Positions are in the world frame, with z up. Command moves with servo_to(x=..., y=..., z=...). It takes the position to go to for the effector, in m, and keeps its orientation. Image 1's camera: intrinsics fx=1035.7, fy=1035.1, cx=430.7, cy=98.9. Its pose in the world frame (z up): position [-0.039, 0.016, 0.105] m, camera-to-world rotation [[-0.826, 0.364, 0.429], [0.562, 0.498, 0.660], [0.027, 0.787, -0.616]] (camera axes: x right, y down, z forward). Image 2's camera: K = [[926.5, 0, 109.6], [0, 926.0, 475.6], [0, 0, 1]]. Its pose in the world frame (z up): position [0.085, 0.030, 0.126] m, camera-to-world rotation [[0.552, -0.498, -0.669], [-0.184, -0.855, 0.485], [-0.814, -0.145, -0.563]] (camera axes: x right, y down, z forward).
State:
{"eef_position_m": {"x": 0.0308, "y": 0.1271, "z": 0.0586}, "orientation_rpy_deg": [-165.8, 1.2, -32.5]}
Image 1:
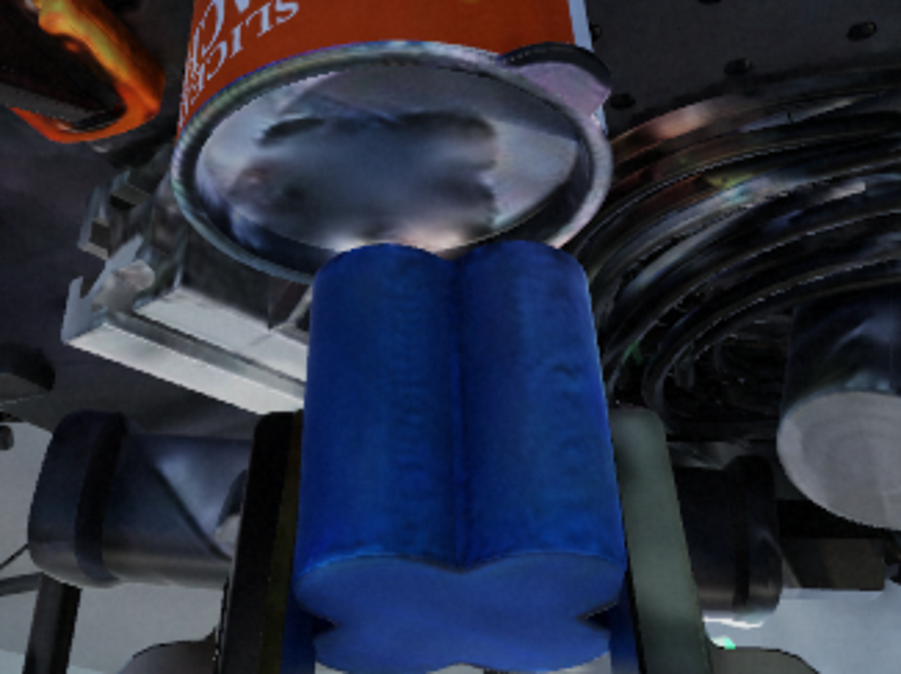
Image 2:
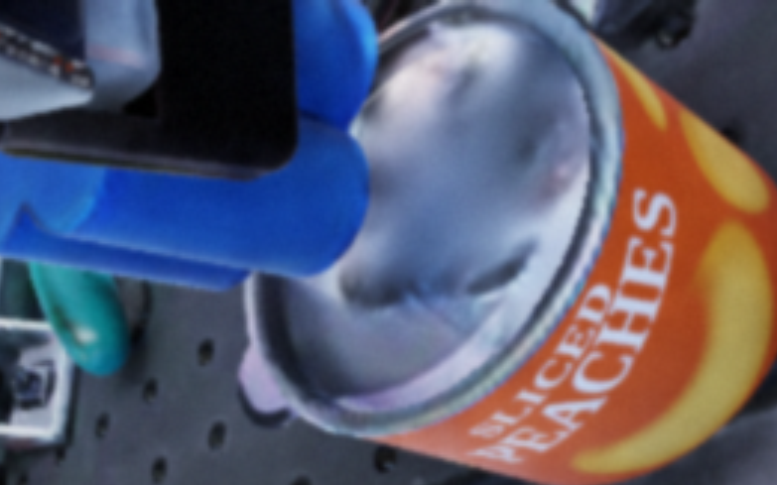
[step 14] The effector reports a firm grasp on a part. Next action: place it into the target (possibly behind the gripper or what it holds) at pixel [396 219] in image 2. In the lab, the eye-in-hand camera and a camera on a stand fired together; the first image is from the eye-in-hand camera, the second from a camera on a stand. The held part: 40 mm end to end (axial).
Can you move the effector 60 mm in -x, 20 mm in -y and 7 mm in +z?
servo_to(x=-0.0292, y=0.1071, z=0.0656)

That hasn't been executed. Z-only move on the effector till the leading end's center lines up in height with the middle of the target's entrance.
servo_to(x=0.0308, y=0.1271, z=0.0395)
